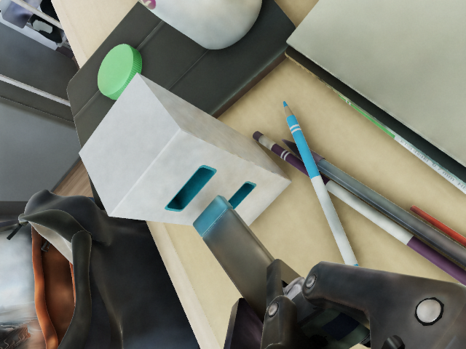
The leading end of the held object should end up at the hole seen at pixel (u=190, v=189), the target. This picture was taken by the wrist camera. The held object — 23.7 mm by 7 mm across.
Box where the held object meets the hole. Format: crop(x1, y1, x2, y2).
crop(120, 159, 310, 349)
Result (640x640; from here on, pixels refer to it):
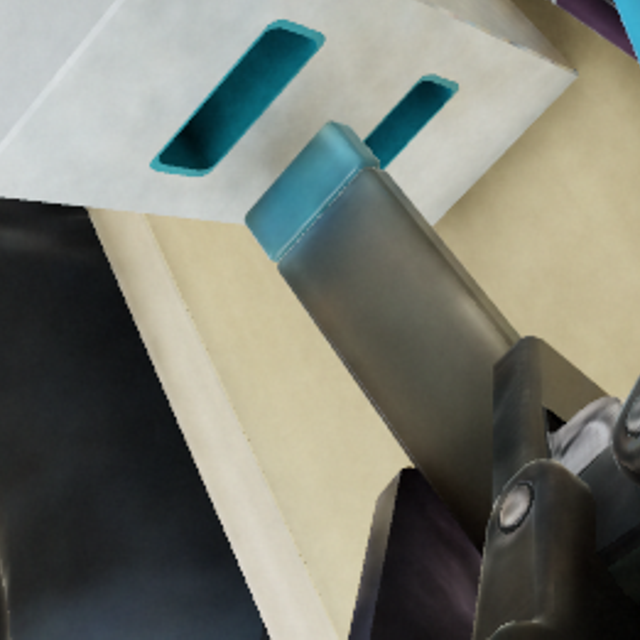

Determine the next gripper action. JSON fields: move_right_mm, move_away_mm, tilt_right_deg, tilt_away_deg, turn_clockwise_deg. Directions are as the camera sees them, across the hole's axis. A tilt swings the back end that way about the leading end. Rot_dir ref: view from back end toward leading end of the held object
{"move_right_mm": -1.1, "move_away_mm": -17.1, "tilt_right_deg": -2, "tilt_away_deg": 0, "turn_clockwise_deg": -1}

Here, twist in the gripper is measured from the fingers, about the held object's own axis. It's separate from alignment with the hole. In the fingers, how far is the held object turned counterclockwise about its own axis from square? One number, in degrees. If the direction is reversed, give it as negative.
-1.5

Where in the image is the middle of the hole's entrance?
[238, 102]

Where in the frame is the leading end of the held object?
[293, 170]

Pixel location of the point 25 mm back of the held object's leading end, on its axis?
[379, 283]

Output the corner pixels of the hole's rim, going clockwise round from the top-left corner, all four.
[272, 24], [322, 42], [208, 172], [152, 163]

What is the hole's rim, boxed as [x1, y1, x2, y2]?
[152, 24, 322, 172]

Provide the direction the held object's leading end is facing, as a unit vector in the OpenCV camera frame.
[-0.57, -0.65, 0.50]

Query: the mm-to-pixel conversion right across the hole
6.5

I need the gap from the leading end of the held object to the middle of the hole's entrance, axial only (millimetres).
6

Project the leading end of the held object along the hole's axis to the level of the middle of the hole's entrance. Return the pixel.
[275, 143]
